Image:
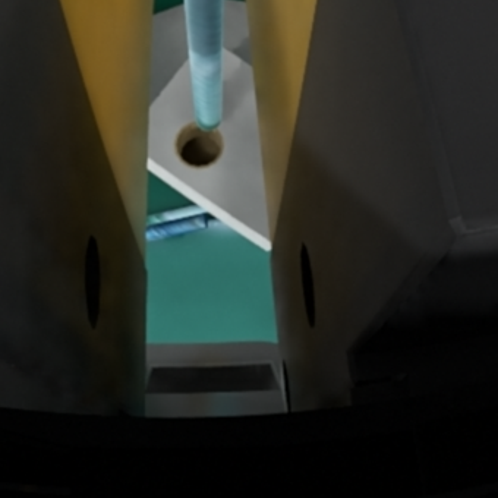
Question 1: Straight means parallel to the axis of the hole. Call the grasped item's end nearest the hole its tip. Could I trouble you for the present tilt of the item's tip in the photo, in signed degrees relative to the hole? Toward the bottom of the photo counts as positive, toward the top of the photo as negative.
+4°

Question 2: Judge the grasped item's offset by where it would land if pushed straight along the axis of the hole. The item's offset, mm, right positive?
2.7 mm

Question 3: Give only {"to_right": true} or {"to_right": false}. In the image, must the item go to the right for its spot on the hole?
{"to_right": false}

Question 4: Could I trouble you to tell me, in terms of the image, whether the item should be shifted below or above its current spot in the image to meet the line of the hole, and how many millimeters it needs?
Below, 7.2 mm

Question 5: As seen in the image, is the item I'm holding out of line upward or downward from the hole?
upward

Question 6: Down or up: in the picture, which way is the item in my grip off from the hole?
up
